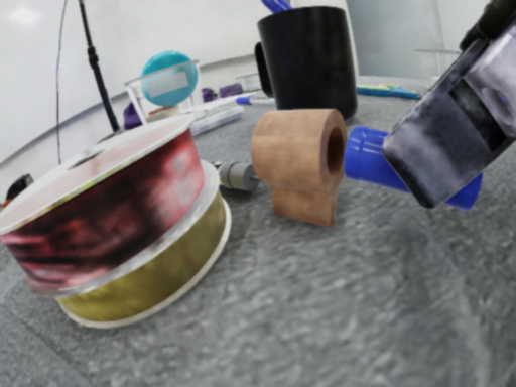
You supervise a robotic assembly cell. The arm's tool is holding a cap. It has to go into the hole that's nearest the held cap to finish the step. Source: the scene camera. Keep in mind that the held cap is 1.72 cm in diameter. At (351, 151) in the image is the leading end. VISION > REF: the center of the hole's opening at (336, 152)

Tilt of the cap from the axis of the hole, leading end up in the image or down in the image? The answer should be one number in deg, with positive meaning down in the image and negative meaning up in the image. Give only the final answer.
-7
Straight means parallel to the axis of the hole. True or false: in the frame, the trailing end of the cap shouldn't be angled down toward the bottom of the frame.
True
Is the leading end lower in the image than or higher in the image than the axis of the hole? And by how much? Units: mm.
0.6 mm higher
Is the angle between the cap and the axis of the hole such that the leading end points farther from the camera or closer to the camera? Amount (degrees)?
1° closer
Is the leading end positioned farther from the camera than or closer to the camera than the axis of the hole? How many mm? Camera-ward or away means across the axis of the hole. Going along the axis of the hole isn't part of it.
5.6 mm closer
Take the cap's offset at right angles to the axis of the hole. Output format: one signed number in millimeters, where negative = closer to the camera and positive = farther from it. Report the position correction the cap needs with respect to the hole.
5.6
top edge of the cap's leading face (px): (355, 124)
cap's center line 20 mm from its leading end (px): (412, 166)
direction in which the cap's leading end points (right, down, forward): [-0.79, -0.26, 0.55]
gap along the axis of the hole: 7.1 mm
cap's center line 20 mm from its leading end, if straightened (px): (414, 158)
